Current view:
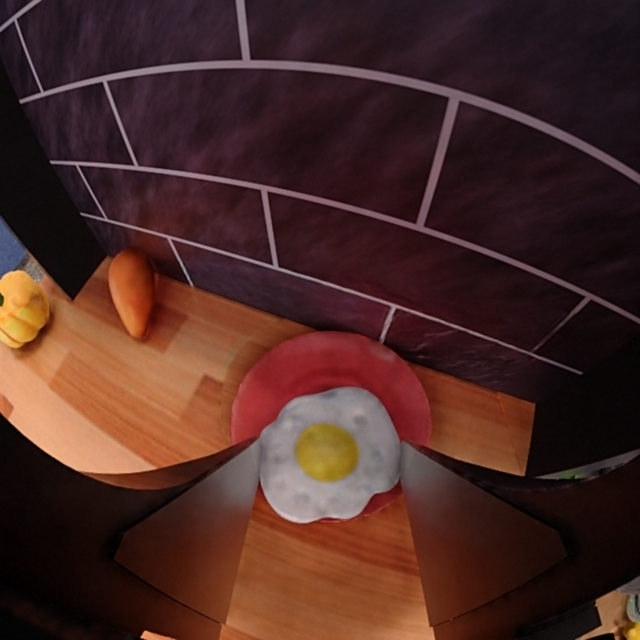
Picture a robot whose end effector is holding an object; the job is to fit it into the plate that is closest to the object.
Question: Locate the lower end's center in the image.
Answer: (328, 454)
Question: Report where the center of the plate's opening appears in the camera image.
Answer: (334, 421)
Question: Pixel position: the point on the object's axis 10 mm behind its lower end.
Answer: (328, 451)
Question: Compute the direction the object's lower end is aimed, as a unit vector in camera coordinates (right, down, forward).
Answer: [0.00, 0.49, 0.87]
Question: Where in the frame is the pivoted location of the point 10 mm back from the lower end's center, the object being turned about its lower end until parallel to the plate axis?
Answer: (328, 451)
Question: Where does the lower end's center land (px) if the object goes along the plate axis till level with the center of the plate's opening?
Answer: (327, 459)
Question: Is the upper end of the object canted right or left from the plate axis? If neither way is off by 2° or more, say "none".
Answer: none
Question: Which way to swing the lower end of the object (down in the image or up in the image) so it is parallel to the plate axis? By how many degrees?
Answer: down, 1°
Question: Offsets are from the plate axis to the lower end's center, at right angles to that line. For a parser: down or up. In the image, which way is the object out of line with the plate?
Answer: down
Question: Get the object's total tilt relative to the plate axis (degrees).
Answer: 1°
